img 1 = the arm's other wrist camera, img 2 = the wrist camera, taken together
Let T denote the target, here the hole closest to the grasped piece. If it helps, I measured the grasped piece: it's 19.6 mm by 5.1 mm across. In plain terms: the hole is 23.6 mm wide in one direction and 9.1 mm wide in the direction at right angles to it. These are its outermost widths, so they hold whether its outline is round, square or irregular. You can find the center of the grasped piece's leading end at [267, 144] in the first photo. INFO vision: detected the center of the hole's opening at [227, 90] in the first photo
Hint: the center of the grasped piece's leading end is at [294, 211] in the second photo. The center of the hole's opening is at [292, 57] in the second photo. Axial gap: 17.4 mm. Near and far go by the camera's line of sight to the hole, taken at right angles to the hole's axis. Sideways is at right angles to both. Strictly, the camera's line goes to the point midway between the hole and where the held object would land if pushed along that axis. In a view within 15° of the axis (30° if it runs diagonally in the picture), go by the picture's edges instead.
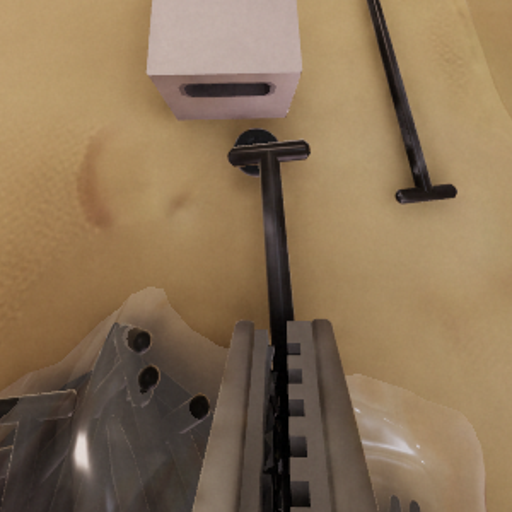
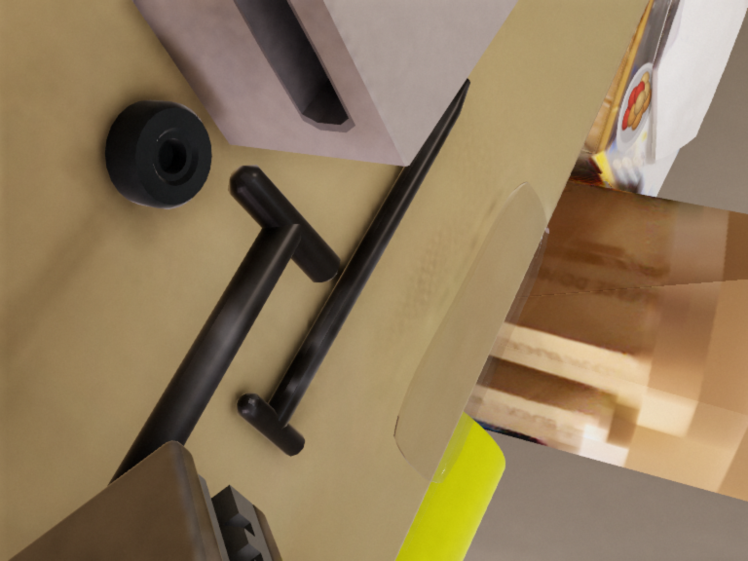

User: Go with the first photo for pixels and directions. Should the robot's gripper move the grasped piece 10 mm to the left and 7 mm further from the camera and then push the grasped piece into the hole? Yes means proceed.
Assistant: No. Swing the grasped piece's rear end 5.2° further from the camera, pivoting on its leading end. Twist it 10.4° clockwise, as seen from its rear end. Then make that move, and guide it straight in.
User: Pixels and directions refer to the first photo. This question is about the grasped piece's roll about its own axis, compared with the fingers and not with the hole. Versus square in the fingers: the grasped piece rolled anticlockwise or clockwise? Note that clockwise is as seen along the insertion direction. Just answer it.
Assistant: anticlockwise
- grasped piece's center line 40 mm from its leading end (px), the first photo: [283, 340]
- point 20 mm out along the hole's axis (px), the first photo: [228, 161]
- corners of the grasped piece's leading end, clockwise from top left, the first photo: [226, 145], [308, 136], [308, 142], [230, 151]
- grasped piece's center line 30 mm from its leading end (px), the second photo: [174, 417]
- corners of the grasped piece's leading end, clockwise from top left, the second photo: [235, 160], [258, 156], [349, 259], [326, 260]
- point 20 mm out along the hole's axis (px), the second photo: [205, 165]
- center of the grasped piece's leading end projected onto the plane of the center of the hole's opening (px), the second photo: [362, 117]
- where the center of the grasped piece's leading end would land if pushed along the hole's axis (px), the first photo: [264, 78]
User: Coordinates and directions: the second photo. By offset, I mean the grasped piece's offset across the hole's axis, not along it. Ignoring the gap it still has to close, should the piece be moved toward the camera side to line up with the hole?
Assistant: Yes
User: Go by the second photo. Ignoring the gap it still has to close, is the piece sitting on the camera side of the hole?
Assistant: No
